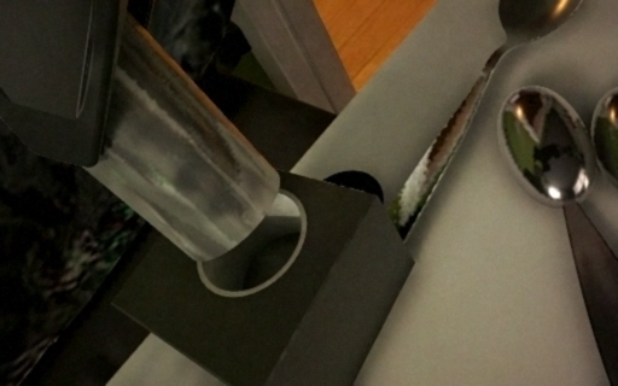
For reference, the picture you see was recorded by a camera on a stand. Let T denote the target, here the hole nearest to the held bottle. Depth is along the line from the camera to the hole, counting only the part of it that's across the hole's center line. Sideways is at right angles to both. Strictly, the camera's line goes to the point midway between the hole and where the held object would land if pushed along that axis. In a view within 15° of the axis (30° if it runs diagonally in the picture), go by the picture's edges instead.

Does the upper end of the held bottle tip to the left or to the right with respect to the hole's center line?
Left
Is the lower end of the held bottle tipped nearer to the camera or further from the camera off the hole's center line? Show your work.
If it were straight, the held bottle would be seen about 49° from end-on
It's seen about 66° from end-on
Its upper end leans 66 - 49 = 17° further from the camera, so its lower end points nearer to the camera
Final answer: Nearer
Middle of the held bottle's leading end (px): (232, 212)
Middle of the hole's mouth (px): (250, 238)
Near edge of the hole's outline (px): (280, 270)
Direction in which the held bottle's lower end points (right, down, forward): [0.59, 0.65, 0.48]
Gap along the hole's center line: 12.2 mm
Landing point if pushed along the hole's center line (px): (255, 235)
